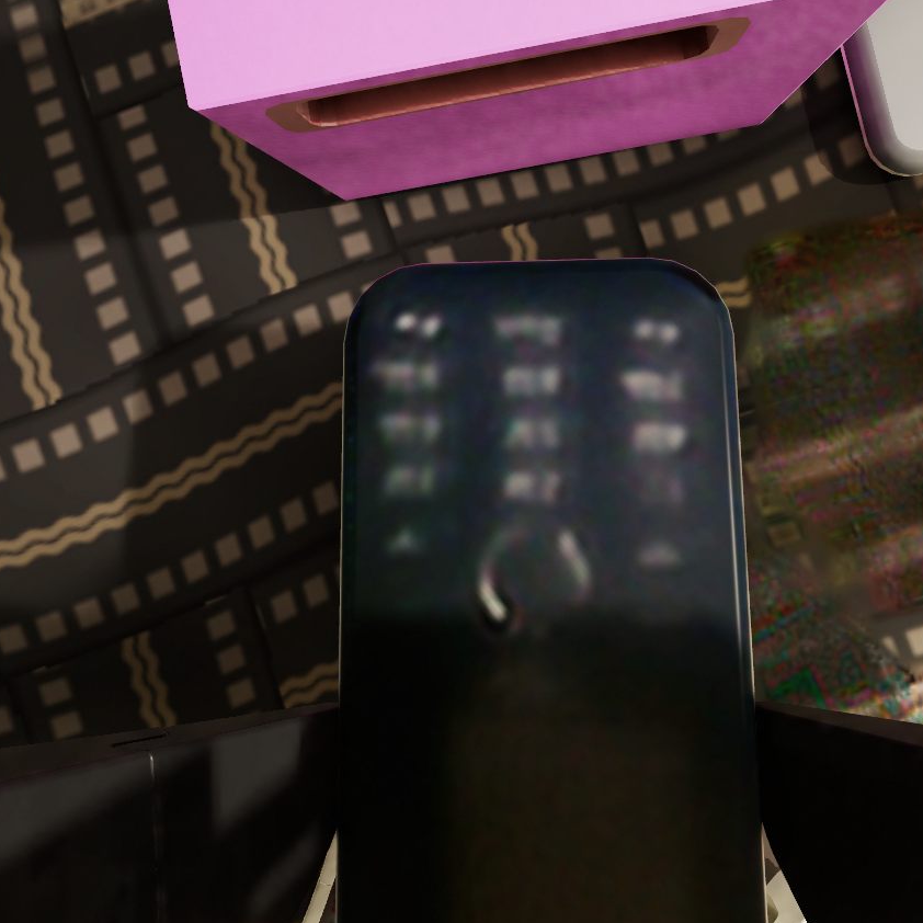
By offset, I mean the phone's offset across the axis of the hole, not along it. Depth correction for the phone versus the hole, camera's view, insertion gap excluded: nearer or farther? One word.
nearer
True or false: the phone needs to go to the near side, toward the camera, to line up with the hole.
True
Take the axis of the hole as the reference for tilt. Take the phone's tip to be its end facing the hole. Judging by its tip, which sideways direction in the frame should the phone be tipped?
Left
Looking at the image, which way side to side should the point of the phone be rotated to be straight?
Left
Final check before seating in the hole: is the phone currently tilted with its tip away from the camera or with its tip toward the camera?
It is tilted with its tip 13° away from the camera.
